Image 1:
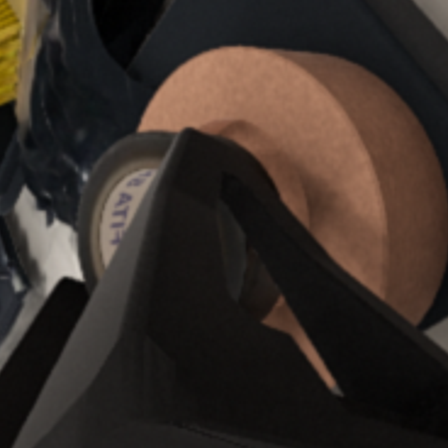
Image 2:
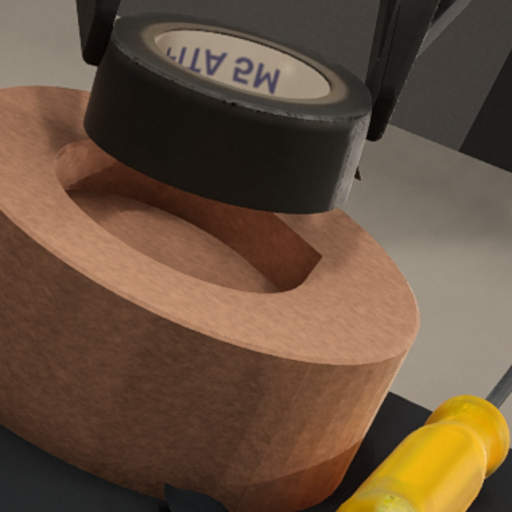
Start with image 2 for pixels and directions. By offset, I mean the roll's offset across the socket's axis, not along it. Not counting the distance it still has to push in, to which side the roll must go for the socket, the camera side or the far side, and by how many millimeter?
To the camera side, 2.8 mm.

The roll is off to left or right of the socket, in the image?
Right

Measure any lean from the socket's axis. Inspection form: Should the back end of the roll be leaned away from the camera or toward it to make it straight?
The back end should be leaned 3.1° toward the camera.

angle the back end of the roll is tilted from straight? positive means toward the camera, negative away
-3.1°

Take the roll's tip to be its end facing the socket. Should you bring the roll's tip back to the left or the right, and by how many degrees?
The left, 9.1°

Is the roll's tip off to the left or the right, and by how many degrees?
The right, 9.1°
